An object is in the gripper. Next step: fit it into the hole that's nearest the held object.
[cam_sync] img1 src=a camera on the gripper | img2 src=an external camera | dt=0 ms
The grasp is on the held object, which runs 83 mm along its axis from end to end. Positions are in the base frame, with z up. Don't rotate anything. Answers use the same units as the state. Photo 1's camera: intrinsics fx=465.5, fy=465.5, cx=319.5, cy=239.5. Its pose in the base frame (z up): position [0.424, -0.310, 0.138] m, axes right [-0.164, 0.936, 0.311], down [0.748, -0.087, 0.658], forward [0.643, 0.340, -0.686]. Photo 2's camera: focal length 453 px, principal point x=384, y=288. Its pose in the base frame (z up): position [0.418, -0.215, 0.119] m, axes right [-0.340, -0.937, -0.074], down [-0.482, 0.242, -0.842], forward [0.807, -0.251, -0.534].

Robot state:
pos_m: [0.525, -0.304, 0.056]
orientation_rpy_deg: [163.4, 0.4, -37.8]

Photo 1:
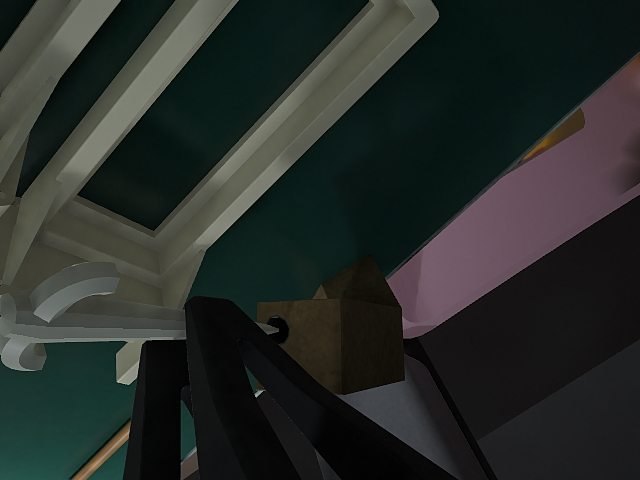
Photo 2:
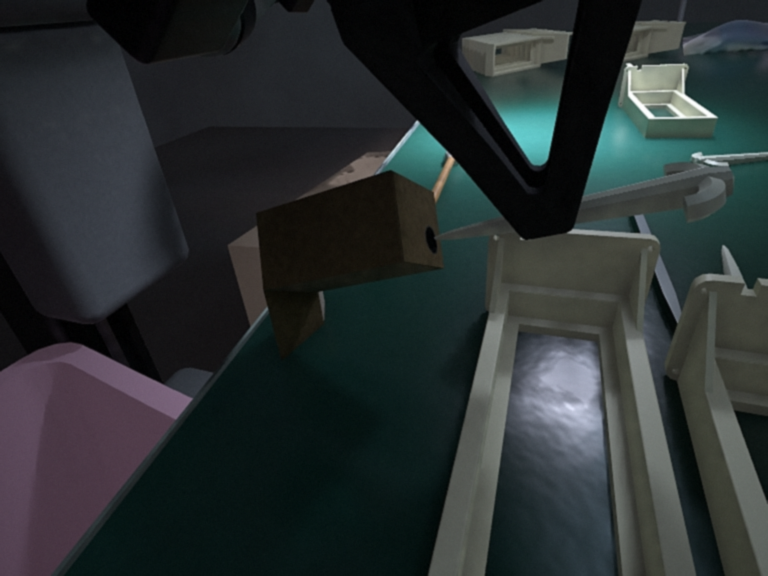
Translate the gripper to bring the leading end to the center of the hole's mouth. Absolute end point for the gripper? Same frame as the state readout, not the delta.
[0.527, -0.304, 0.054]

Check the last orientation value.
[163.4, 0.4, -37.8]

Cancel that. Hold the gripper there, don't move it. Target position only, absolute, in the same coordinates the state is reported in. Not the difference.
[0.525, -0.304, 0.056]
